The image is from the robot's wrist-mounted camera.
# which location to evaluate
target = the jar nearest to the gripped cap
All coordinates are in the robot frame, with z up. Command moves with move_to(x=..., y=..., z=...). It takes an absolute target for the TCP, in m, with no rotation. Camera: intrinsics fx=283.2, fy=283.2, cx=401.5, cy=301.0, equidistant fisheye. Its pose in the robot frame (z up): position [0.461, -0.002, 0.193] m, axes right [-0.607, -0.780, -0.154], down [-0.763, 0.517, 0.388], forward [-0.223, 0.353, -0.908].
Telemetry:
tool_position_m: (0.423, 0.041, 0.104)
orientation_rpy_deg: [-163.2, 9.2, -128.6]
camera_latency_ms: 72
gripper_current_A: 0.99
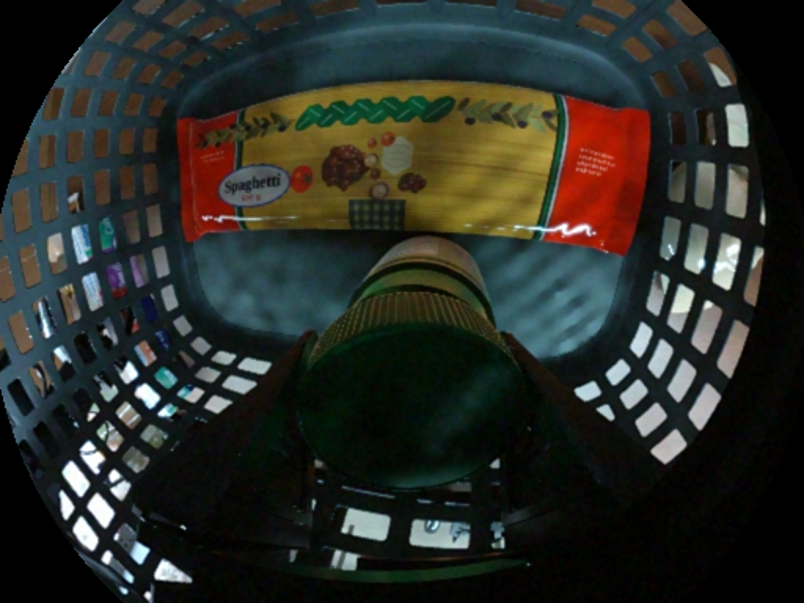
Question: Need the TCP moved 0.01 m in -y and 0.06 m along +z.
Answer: move_to(x=0.423, y=0.031, z=0.164)
